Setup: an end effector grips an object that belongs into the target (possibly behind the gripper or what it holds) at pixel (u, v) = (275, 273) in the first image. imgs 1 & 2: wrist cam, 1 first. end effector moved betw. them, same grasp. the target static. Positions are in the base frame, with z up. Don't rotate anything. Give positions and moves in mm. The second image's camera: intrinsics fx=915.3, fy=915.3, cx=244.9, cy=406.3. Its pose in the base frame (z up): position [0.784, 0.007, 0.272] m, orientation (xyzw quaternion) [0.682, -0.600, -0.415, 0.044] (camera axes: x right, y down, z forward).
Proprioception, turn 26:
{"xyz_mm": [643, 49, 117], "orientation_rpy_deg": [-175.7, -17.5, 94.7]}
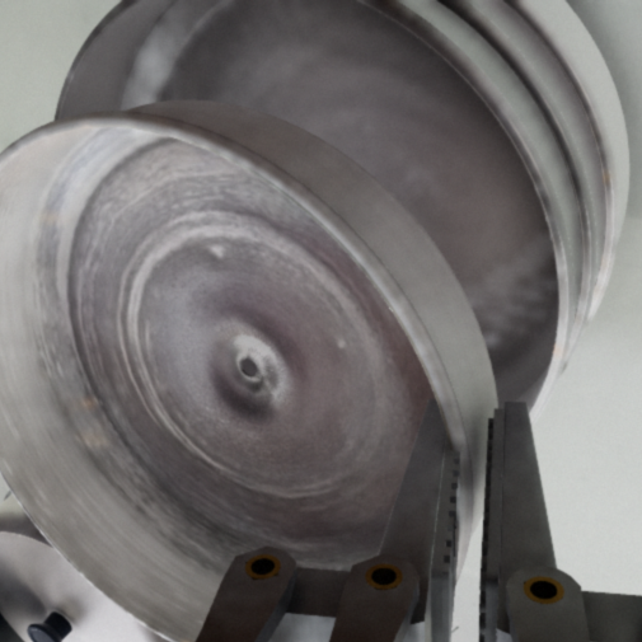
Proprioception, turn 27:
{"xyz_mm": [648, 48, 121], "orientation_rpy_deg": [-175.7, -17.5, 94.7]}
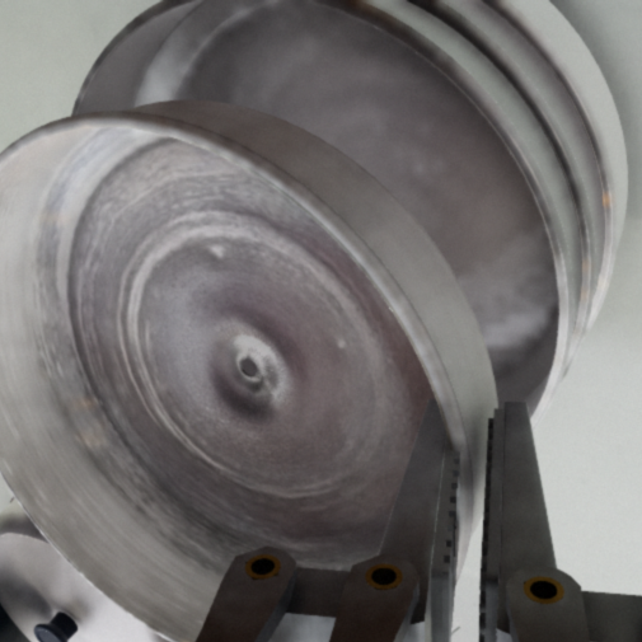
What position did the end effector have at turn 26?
[643, 49, 117]
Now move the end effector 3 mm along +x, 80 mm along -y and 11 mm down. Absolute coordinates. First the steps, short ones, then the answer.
Now at [648, 48, 121]
Move by [3, -80, -11]
x: 648 + 3 = 651
y: 48 - 80 = -32
z: 121 - 11 = 110
Answer: [651, -32, 110]
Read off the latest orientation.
[-175.7, -17.5, 94.7]
